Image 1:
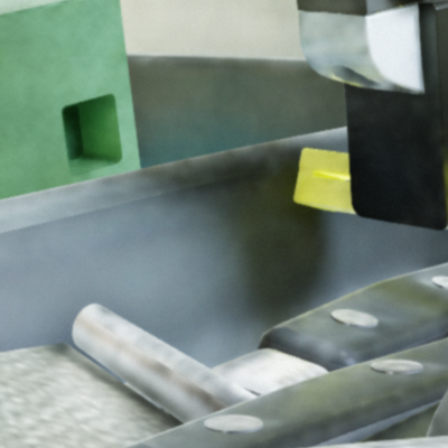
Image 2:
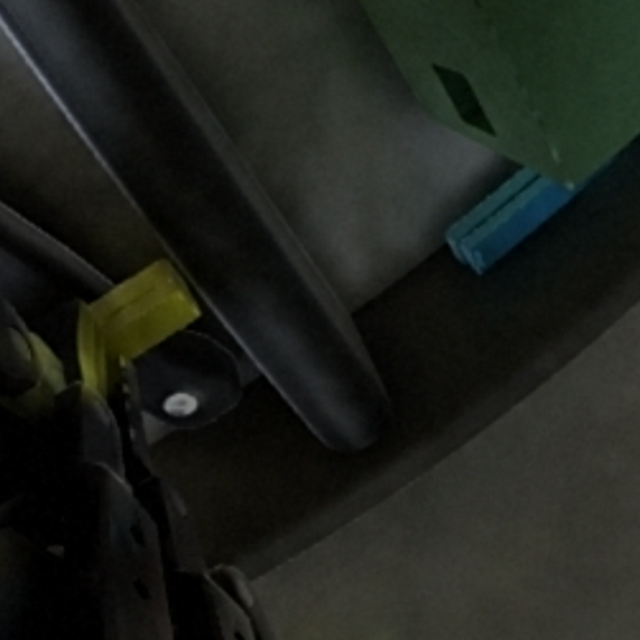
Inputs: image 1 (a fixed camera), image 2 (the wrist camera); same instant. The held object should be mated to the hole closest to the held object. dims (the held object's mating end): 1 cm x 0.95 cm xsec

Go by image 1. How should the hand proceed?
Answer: Turn the held object 24° anticlockwise, as seen from its back end. Shift the held object 3 mm toward the top of the picture. Then guide it straight in.

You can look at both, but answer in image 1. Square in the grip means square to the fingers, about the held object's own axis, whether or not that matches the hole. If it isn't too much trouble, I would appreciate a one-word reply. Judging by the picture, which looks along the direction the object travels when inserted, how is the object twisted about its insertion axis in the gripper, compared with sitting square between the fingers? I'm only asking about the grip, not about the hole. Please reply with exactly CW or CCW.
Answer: CW

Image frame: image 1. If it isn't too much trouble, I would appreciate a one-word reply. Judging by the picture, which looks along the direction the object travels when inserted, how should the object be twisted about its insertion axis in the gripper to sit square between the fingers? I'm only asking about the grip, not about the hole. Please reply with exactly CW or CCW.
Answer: CCW
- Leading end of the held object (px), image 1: [313, 178]
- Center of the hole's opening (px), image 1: [92, 134]
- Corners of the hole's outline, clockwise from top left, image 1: [61, 107], [114, 92], [123, 161], [70, 178]
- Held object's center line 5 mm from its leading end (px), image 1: [333, 181]
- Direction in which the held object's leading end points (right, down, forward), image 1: [-0.67, -0.07, 0.74]
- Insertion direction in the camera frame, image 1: [-0.68, -0.06, 0.73]
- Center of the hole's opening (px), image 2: [463, 99]
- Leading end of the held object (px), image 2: [183, 285]
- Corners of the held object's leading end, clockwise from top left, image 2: [163, 254], [185, 280], [203, 315], [181, 290]
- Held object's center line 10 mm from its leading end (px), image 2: [138, 313]
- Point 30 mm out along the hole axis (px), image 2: [335, 193]
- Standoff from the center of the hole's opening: 63 mm
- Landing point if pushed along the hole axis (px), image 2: [454, 94]
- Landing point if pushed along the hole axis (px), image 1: [92, 150]
